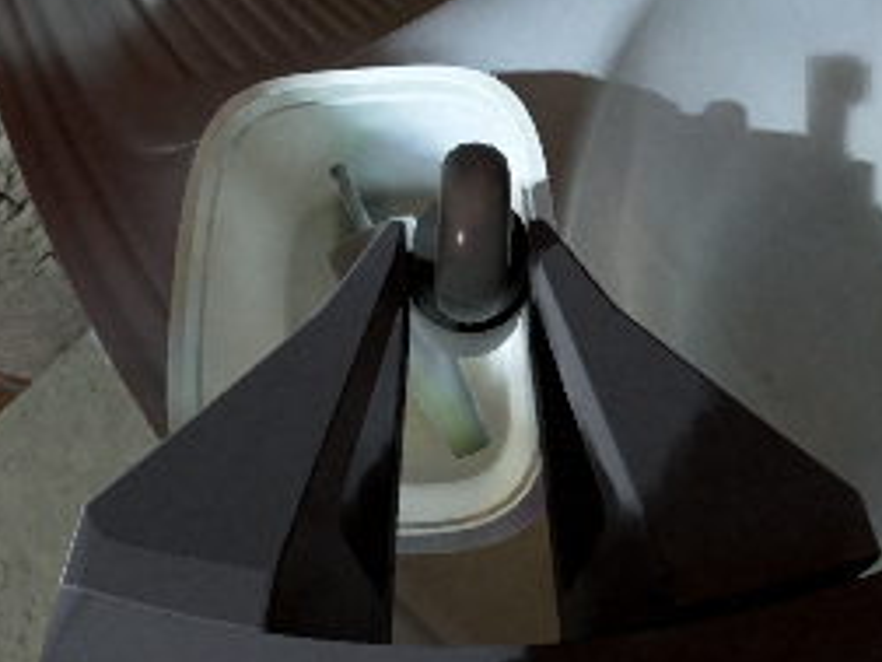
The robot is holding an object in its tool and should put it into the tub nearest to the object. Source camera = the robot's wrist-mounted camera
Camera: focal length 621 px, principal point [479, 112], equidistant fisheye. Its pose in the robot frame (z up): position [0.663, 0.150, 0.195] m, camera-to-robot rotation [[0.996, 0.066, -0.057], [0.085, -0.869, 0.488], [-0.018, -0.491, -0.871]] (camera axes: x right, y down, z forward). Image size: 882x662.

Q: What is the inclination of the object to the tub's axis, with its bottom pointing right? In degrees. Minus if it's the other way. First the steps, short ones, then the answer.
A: Bottom at [465, 304]
50 mm back along its center line: [475, 200]
If it were straight, that would be at [450, 228]
The difference has a component of 24.4 px right
At about 7.42 px/mm, that's 24.4 / 7.42 = 3.3 mm
Its top leans asin(3.3 / 50) = 4° that way, so its bottom points left
Answer: -4
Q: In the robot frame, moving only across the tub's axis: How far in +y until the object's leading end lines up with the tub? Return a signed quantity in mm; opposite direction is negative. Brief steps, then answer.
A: Move right ≈ -24.4 mm, along [1.00, 0.09, 0.00]
Move down in the image ≈ -3.4 mm, along [0.09, -1.00, 0.00]
y: -24.4 × 0.09 + -3.4 × -1.0 = 1.2 mm
Answer: 1.2
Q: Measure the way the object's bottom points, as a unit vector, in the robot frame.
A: [-0.06, -0.09, -0.99]
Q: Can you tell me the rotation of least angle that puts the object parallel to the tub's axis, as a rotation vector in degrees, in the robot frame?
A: [5, -3, 0]
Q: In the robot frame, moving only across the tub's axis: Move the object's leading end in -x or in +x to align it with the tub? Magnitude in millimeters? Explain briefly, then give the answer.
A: Move right ≈ -24.4 mm, along [1.00, 0.09, 0.00]
Move down in the image ≈ -3.4 mm, along [0.09, -1.00, 0.00]
x: -24.4 × 1.0 + -3.4 × 0.09 = -24.7 mm
Answer: 24.7 mm -x
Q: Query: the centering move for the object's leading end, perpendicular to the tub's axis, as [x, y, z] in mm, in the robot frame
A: [-24.6, 1.3, 0.0]
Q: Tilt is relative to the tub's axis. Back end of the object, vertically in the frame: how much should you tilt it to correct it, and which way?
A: 5°, down
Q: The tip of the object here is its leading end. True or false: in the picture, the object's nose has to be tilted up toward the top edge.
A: True
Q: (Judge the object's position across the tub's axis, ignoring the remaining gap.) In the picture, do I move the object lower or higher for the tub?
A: Move it higher in the picture.
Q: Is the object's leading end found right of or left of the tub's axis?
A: Right
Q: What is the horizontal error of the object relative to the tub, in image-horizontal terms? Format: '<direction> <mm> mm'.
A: right 24.4 mm
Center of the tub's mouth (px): [355, 290]
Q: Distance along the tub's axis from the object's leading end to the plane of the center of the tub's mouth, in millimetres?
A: Can't tell exactly from this far: roughly 0 to 11 mm. A closer look would settle it.
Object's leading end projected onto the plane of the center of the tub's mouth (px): [465, 307]
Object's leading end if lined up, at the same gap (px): [351, 286]
